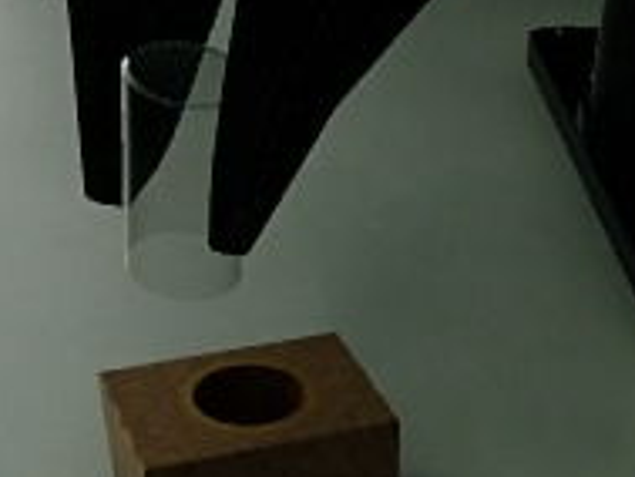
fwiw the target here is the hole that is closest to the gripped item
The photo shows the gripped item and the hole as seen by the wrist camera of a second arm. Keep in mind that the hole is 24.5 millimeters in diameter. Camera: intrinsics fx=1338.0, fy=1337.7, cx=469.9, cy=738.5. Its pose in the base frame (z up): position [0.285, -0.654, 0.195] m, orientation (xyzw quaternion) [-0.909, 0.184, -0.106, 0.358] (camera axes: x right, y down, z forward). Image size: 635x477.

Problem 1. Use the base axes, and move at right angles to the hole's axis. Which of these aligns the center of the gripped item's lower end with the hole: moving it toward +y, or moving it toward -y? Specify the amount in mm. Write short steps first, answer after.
Move to the right ≈ 11.5 mm, along [0.97, -0.25, 0.00]
Move away from the viewer ≈ -6.4 mm, along [0.25, 0.97, 0.00]
y: 11.5 × -0.25 + -6.4 × 0.97 = -9.1 mm
Answer: 9.1 mm -y
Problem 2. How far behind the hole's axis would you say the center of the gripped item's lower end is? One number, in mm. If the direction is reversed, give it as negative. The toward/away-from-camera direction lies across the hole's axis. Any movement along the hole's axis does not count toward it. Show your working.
Lower end at (183, 266), hole at (249, 394)
Gap along the axis ≈ 26.8 mm
Pushed straight in, it lands at (195, 380)
Its miss has a component of 15.9 px away from the viewer
Scale that way ≈ 2.47 px/mm
Offset = 15.9 / 2.47 = 6.4 mm
Answer: 6.4
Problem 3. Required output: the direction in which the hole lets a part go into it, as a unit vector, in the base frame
[0.00, 0.00, -1.00]
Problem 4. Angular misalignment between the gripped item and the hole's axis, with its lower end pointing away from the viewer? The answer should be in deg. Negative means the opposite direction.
7
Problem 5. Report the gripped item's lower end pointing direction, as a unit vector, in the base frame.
[-0.07, 0.14, -0.99]
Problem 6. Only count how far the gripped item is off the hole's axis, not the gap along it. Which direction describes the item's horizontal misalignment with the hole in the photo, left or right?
Left
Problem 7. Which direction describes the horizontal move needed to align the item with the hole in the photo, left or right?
Right
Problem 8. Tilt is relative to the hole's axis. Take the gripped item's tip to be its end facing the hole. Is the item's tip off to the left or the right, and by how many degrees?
The left, 6°
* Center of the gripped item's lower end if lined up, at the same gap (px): (241, 279)
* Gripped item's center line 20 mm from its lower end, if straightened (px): (174, 169)
